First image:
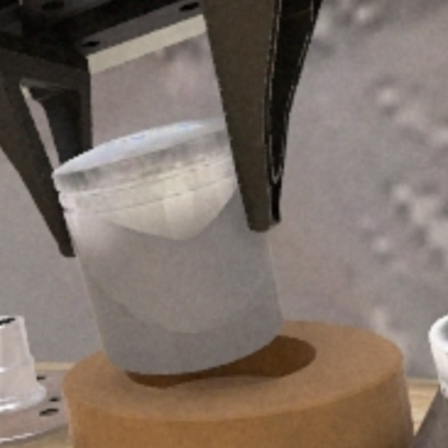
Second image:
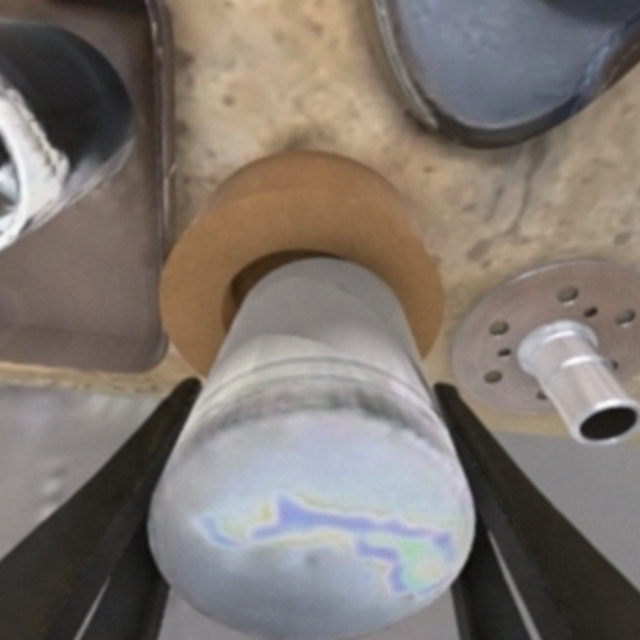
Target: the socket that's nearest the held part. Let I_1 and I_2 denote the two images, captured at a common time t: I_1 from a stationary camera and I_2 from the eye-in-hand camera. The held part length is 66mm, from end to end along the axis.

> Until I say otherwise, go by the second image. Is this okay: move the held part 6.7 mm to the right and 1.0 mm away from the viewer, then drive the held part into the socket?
No. That move goes the wrong way. Tilt the held part's tail end 10 degrees away from the viewer, pivoting on its leading end. Move the held part 6.7 mm to the left and 1.0 mm away from the viewer. Then push it straight in.
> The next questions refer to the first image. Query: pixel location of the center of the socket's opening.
[216, 358]
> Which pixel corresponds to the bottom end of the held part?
[189, 330]
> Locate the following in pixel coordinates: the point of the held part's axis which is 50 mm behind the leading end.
[153, 183]
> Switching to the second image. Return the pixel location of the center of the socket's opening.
[303, 320]
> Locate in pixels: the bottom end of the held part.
[321, 339]
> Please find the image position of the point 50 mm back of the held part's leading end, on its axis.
[319, 482]
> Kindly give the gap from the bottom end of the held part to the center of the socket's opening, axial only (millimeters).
9.6 mm
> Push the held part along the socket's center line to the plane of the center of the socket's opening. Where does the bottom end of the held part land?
[322, 319]
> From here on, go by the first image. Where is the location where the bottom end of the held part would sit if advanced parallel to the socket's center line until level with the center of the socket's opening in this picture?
[194, 359]
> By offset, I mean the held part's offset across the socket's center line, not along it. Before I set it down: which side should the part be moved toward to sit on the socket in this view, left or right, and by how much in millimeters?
Right, 6.6 millimeters
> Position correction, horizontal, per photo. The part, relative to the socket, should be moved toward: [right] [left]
Right
